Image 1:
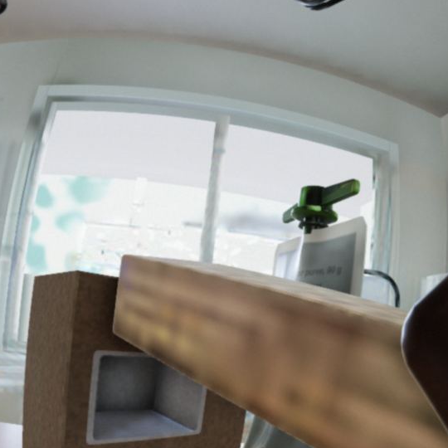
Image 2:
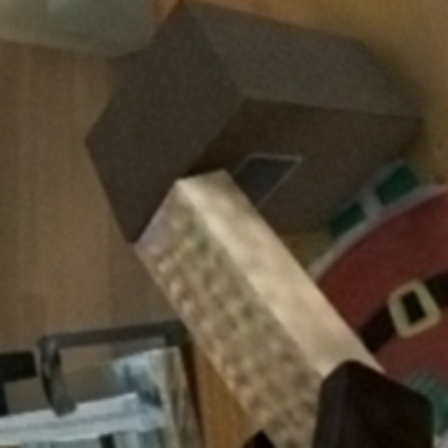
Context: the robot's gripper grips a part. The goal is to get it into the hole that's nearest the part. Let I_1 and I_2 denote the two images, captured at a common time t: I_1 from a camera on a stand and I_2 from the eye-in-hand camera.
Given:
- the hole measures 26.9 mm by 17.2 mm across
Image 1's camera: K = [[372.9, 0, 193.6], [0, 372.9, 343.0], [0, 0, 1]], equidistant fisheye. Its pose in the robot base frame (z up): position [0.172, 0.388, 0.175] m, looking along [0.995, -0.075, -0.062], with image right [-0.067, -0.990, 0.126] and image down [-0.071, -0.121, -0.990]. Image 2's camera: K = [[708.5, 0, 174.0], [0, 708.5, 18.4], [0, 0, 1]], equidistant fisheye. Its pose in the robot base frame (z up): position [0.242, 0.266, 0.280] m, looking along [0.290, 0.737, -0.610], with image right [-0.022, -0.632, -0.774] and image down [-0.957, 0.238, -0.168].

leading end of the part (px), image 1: (169,295)
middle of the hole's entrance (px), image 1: (153,397)
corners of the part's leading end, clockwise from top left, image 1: (119,253), (219,263), (208,329), (110,333)
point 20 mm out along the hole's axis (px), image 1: (216,425)
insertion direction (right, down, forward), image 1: [-0.62, -0.13, 0.77]
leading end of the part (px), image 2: (177,209)
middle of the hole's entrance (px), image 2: (243,194)
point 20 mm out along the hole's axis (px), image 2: (281,261)
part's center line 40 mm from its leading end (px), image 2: (284,353)
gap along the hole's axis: 3 mm
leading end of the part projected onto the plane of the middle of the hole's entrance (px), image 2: (172,197)
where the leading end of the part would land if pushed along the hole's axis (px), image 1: (160,294)
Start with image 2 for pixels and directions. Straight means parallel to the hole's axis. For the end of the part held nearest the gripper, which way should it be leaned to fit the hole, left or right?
left
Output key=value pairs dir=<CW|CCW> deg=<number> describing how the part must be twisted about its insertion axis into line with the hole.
dir=CW deg=6.4
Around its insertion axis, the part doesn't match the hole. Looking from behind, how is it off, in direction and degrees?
Counter-clockwise by 6.4°
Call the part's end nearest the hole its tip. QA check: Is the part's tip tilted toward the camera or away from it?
The tip is tilted 5.6° toward the camera.
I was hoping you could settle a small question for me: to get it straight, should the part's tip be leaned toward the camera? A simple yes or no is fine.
No
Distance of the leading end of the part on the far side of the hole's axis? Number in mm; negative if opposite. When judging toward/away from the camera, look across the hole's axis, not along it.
-15
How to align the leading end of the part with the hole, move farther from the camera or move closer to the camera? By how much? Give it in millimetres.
farther, 15 mm
